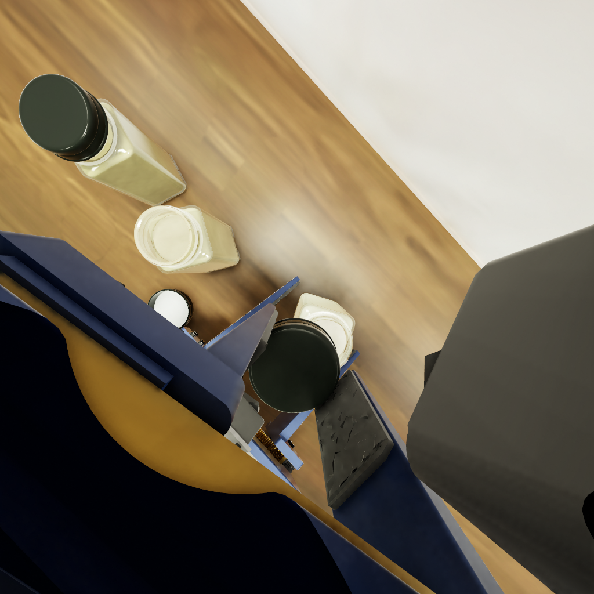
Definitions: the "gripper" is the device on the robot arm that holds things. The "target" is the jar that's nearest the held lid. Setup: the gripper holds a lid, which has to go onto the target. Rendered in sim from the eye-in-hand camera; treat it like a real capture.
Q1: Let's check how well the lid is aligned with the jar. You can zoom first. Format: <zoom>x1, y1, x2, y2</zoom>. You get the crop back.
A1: <zoom>220, 240, 430, 450</zoom>
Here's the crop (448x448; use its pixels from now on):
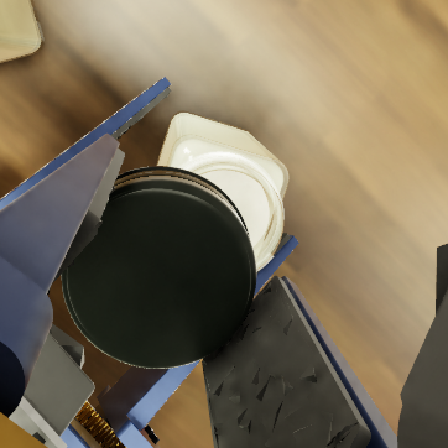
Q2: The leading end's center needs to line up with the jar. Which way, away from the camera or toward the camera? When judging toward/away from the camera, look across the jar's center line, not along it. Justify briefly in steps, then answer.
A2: Leading end at [158, 255], jar at [223, 223]
Gap along the axis ≈ 37.6 mm
Pushed straight on, it lands at [161, 210]
Its miss has a component of 21.3 px toward the camera
Scale that way ≈ 3.32 px/mm
Offset = 21.3 / 3.32 = 6.4 mm
So: Away
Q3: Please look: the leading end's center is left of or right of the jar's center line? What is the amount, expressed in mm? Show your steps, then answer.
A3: Leading end at [158, 255], jar at [223, 223]
Gap along the axis ≈ 37.6 mm
Pushed straight on, it lands at [161, 210]
Its miss has a component of 59.6 px left
Scale that way ≈ 3.41 px/mm
Offset = 59.6 / 3.41 = 17.5 mm
So: 17.5 mm left
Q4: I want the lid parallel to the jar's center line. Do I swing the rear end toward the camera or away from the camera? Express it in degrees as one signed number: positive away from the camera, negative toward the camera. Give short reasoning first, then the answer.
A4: Leading end at [158, 255]
10 mm back along its center line: [159, 273]
If it were straight, that would be at [157, 273]
The difference has a component of 0.4 px away from the camera
At about 4.68 px/mm, that's 0.4 / 4.68 = 0.1 mm
Its rear end leans asin(0.1 / 10) = 1° that way, so its leading end points toward the camera
So: -1
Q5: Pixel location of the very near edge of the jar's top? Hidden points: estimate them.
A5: [215, 163]
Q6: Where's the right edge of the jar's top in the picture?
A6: [284, 214]
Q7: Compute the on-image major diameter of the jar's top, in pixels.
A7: 122
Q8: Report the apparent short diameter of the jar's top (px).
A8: 117
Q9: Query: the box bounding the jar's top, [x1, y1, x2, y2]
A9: [163, 163, 283, 280]
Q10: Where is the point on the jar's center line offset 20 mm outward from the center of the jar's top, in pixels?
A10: [231, 246]
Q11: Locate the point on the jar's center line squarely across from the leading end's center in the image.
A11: [239, 272]
